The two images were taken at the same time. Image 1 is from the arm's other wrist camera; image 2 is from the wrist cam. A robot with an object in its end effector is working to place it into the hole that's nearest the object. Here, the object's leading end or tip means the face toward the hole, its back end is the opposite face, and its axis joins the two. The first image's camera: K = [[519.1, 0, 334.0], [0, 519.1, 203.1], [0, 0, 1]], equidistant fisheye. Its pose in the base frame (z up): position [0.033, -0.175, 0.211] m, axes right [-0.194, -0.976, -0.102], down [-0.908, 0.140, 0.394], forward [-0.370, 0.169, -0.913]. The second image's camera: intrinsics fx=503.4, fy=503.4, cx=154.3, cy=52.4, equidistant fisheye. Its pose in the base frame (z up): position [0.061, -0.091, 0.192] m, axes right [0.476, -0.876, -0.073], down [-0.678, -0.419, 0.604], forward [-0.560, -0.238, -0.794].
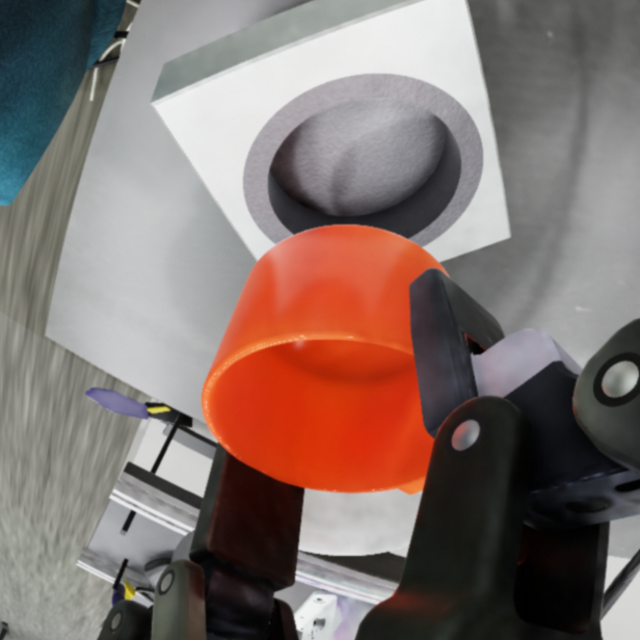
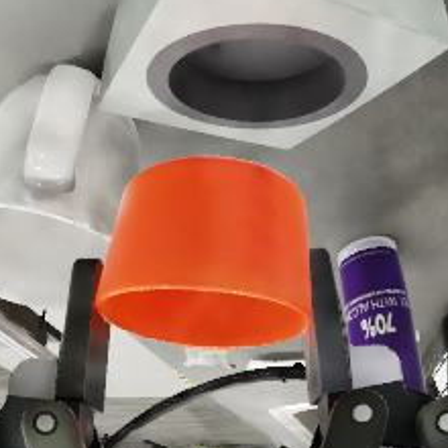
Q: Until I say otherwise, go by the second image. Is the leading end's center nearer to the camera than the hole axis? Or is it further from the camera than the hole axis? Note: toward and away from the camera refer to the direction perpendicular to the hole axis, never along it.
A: nearer

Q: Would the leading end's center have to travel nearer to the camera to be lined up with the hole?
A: no

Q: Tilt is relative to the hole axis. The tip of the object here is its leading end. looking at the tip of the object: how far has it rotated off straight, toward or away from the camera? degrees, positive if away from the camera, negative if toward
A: +16°

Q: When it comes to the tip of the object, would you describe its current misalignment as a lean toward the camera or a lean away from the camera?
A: Away

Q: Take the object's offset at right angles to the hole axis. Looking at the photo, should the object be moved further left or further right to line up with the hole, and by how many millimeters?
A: Further right, 11 mm

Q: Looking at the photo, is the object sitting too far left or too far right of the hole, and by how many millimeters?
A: Too far left, 11 mm

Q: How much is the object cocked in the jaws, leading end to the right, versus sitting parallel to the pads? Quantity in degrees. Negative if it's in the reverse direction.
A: 7

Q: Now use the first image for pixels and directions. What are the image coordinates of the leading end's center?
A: (350, 308)

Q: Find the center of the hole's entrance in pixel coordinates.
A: (366, 183)

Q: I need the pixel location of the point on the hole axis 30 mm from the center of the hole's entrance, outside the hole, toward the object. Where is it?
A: (387, 261)

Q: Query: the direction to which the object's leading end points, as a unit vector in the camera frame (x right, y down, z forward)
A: [0.08, -0.51, 0.86]

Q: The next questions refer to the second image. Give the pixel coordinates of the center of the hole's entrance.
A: (256, 86)

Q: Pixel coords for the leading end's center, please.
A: (214, 202)

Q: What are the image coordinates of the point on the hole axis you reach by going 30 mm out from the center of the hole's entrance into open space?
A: (255, 178)

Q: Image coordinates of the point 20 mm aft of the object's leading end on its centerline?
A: (208, 268)

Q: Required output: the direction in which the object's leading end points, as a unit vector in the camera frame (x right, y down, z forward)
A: [0.14, -0.69, 0.71]

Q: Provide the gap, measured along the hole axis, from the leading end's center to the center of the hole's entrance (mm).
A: 38

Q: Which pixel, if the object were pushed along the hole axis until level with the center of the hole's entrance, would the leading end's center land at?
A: (220, 81)

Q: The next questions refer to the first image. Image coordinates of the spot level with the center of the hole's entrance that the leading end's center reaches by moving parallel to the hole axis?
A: (331, 202)
